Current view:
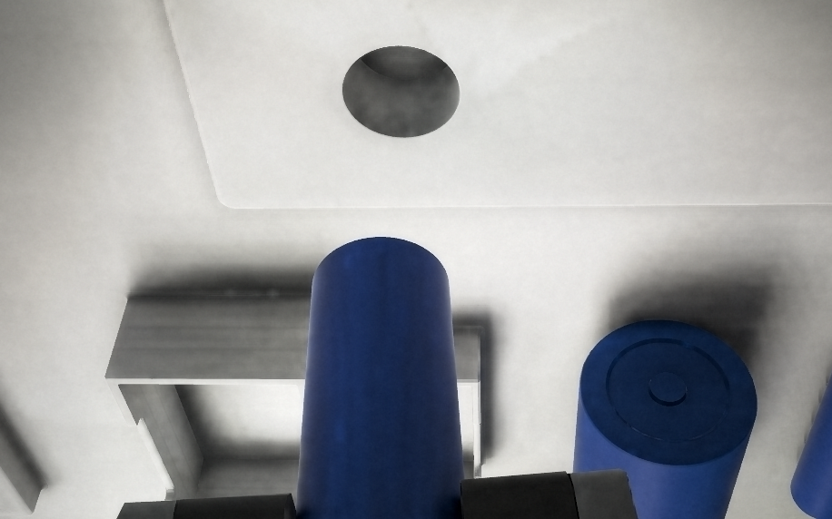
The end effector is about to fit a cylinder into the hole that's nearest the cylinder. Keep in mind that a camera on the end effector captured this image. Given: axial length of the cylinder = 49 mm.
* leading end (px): [380, 286]
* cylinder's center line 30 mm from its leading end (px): [381, 501]
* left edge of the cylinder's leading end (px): [312, 283]
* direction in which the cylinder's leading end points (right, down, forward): [-0.03, -0.64, 0.77]
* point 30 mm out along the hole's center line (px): [388, 248]
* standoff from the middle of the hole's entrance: 37.7 mm
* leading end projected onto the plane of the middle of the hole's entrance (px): [397, 83]

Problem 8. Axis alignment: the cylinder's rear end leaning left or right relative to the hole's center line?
right

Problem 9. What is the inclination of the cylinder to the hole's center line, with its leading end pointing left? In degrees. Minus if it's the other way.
+3

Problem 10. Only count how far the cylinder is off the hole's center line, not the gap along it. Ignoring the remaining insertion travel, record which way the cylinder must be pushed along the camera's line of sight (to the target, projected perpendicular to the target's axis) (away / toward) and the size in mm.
Away, 2.0 mm

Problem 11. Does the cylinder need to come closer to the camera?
No.

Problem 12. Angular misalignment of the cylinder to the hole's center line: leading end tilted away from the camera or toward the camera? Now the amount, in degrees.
away, 8 degrees

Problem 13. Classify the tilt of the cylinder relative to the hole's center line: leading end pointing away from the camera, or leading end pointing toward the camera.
away
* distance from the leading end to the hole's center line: 2.0 mm
